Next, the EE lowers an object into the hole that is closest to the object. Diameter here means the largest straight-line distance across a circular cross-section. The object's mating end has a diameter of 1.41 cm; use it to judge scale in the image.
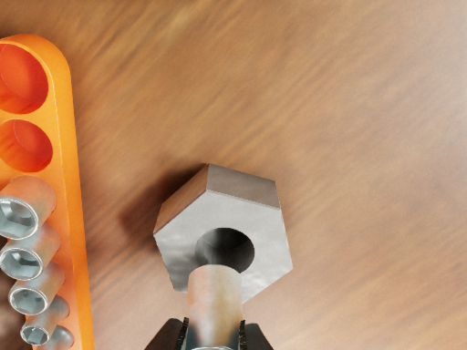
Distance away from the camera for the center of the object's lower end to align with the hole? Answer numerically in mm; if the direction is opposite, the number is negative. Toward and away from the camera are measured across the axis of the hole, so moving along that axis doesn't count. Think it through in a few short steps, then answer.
Leading end at (215, 278), hole at (224, 252)
Gap along the axis ≈ 4.8 mm
Pushed straight in, it lands at (216, 266)
Its miss has a component of 13.5 px farther from the camera
Scale that way ≈ 2.98 px/mm
Offset = 13.5 / 2.98 = 4.5 mm
Answer: -4.5
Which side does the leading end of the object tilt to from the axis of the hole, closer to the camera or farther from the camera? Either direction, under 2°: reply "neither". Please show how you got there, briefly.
If it were straight, the object would be seen about 41° from end-on
It's seen about 59° from end-on
Its back end leans 59 - 41 = 18° farther from the camera, so its leading end points closer to the camera
Answer: closer
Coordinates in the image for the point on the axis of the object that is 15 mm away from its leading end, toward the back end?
(212, 334)
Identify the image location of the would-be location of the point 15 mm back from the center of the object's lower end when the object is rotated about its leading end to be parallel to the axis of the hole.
(212, 321)
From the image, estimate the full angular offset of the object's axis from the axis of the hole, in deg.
18°
